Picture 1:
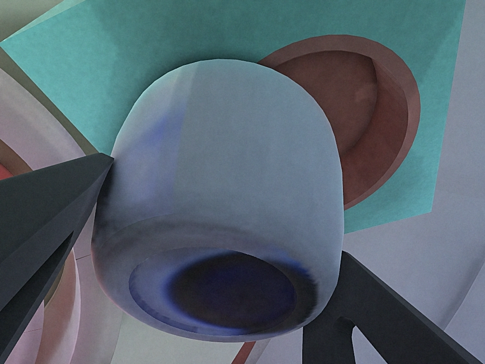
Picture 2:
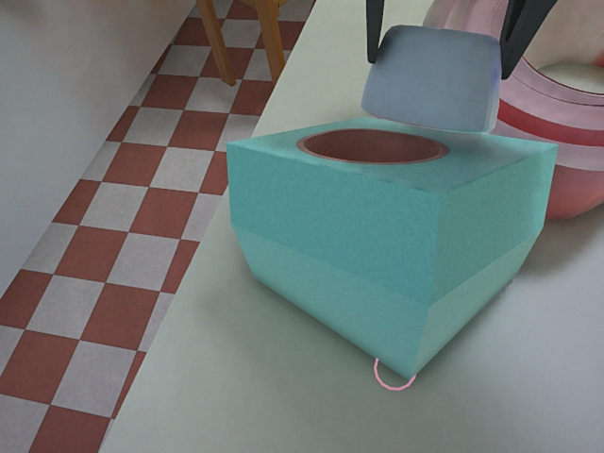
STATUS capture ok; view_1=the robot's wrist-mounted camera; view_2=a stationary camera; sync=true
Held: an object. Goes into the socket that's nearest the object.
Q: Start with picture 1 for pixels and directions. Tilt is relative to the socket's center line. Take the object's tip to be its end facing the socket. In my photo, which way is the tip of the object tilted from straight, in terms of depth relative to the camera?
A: Away from the camera
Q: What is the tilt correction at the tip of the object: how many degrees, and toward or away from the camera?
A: 3.8° toward the camera
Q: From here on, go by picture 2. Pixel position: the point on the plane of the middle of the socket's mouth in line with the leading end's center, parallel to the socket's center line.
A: (422, 139)
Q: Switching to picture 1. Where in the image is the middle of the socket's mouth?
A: (304, 159)
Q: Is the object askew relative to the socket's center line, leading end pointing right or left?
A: Right
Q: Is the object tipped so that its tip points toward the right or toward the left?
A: Its tip points toward the right.
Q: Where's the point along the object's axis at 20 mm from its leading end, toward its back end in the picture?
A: (217, 228)
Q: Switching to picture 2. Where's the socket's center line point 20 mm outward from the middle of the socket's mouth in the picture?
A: (373, 99)
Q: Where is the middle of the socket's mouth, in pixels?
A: (371, 143)
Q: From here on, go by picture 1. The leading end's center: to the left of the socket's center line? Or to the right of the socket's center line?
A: Left
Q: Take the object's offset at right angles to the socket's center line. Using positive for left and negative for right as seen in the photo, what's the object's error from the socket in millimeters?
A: +26 mm
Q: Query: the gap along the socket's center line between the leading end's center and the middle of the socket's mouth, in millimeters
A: 10
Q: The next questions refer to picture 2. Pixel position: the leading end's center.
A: (424, 118)
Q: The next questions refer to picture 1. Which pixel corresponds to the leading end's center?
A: (225, 176)
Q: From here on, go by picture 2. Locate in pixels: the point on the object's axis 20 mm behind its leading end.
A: (433, 74)
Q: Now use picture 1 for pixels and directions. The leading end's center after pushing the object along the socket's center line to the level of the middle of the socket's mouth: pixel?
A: (224, 154)
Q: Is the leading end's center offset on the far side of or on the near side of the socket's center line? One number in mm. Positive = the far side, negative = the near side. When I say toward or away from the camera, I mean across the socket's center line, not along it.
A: -9
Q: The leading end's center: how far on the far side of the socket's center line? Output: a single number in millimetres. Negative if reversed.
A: -9
